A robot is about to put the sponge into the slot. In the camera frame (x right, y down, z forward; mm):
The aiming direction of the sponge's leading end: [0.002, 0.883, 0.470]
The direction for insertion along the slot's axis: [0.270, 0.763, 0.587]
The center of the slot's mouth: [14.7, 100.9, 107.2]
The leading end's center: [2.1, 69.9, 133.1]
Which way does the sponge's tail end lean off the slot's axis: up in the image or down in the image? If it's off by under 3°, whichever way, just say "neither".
up
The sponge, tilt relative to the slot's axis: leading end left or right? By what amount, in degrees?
15° left
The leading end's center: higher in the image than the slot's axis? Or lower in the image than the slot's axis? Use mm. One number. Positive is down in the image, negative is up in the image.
-39.5
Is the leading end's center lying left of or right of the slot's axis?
left
